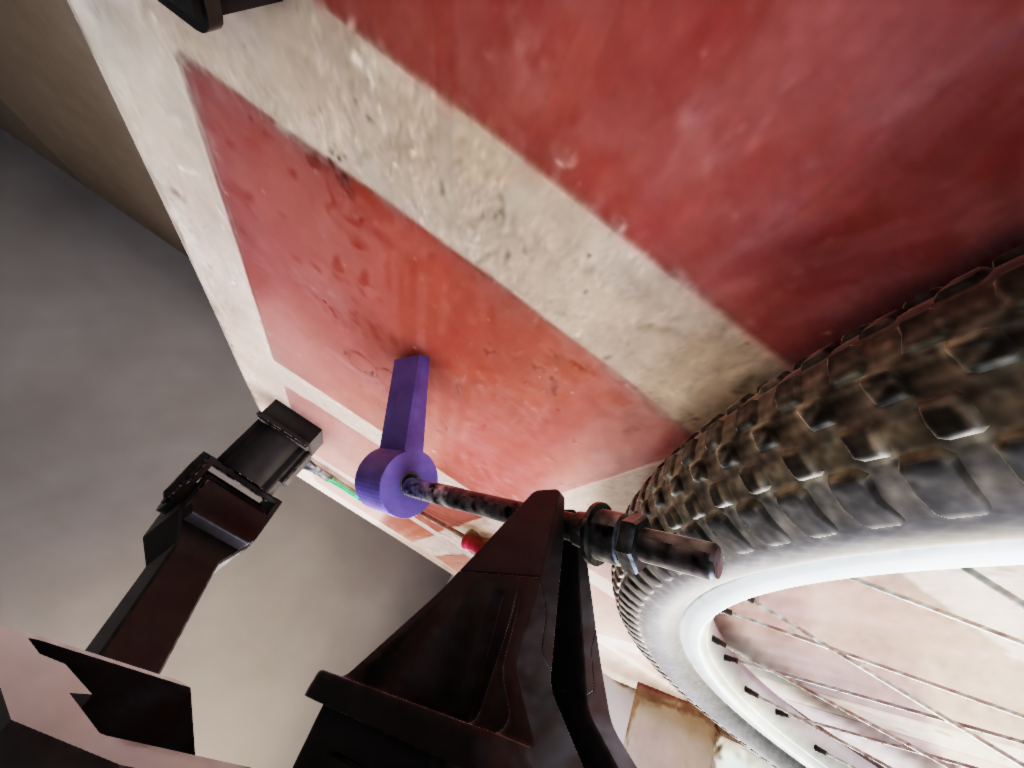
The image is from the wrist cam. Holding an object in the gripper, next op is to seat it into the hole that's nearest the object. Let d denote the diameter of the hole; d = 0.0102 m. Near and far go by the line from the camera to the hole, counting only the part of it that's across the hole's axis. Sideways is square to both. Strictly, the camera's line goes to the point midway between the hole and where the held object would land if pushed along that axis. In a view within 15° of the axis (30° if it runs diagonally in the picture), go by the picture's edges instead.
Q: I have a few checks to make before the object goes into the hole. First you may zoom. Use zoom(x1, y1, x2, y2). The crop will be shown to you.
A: zoom(360, 440, 460, 540)
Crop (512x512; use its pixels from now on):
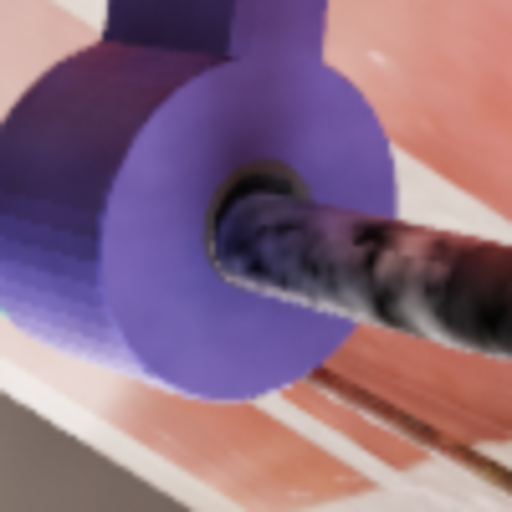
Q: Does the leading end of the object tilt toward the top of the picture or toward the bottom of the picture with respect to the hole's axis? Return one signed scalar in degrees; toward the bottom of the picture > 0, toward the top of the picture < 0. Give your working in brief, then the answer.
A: Leading end at (248, 238)
30 mm back along its center line: (432, 283)
If it were straight, that would be at (434, 281)
The difference has a component of 2.3 px toward the bottom of the picture
At about 11.92 px/mm, that's 2.3 / 11.92 = 0.2 mm
Its tail end leans asin(0.2 / 30) = 0° that way
So: 0
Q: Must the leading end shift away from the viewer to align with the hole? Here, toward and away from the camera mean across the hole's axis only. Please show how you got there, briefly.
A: Leading end at (248, 238), hole at (259, 223)
Gap along the axis ≈ 1.2 mm
Pushed straight in, it lands at (241, 236)
Its miss has a component of 13.3 px toward the viewer
Scale that way ≈ 8.54 px/mm
Offset = 13.3 / 8.54 = 1.6 mm
So: yes
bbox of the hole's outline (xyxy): [213, 171, 303, 277]
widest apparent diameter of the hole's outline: 109 px
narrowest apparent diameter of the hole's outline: 87 px
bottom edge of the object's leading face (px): (234, 285)
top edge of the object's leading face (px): (262, 191)
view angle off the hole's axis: 34°
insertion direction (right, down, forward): [-0.73, 0.05, 0.68]
